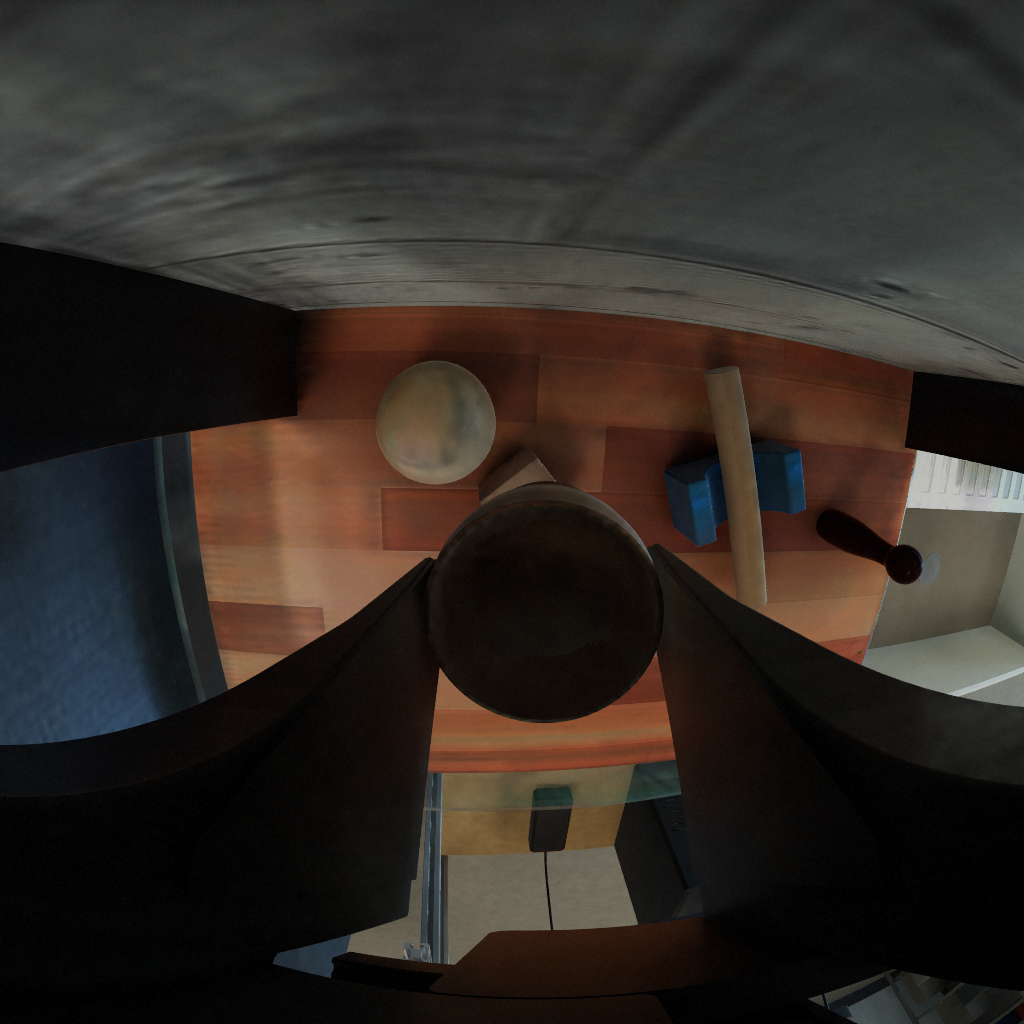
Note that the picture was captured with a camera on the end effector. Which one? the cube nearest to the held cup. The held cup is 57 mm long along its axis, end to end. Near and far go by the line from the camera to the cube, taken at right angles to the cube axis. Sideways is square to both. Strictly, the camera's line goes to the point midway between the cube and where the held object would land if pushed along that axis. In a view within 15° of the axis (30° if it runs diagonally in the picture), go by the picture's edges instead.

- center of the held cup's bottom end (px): (546,549)
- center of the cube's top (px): (530,508)
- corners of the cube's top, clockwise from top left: (478,501), (537,457), (580,515), (523,557)
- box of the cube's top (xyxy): [478, 457, 580, 557]
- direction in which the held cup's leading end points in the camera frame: [0.07, -0.17, 0.98]
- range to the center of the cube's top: 20.3 cm
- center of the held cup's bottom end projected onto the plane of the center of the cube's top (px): (527,505)
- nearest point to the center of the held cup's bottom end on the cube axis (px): (550,554)

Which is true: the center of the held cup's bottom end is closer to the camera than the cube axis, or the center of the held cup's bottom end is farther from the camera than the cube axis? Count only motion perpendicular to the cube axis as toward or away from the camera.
closer

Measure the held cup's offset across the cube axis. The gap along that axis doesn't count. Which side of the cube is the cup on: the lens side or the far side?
the lens side

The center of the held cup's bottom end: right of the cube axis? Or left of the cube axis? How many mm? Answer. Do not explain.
0.5 mm left

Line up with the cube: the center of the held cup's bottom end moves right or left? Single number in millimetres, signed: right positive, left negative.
0.5

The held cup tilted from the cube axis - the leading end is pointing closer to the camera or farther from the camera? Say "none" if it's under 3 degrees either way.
farther

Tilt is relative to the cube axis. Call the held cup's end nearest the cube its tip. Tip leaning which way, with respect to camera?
Away from the camera.
